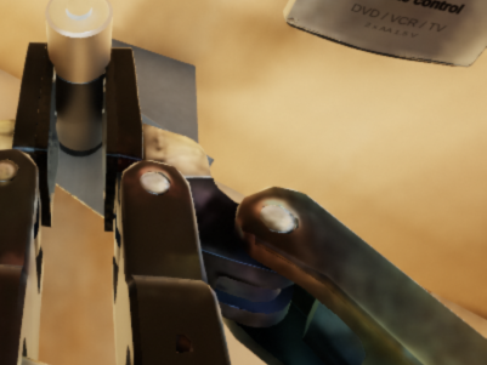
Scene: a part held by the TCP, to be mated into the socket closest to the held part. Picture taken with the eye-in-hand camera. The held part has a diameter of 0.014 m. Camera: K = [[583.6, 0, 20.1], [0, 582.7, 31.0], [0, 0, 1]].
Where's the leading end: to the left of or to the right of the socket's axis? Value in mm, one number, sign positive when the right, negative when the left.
+0.3
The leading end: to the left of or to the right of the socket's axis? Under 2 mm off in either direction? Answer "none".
none
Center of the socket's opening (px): (79, 128)
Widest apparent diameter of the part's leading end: 52 px
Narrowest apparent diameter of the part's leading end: 45 px
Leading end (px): (80, 128)
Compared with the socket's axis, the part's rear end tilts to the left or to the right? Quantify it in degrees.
Right, 1°
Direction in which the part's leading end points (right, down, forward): [0.08, 0.64, 0.76]
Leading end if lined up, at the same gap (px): (79, 127)
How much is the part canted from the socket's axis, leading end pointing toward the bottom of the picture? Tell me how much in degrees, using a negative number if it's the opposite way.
+23
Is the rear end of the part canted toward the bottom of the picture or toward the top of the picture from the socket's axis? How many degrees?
Up, 23°
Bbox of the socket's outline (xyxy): [51, 101, 107, 156]
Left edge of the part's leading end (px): (54, 128)
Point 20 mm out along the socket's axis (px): (78, 117)
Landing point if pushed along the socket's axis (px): (80, 129)
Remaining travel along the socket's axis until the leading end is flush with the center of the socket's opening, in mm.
Hard to tell from nearly end-on: about 0 to 11 mm. A look from the side would help.
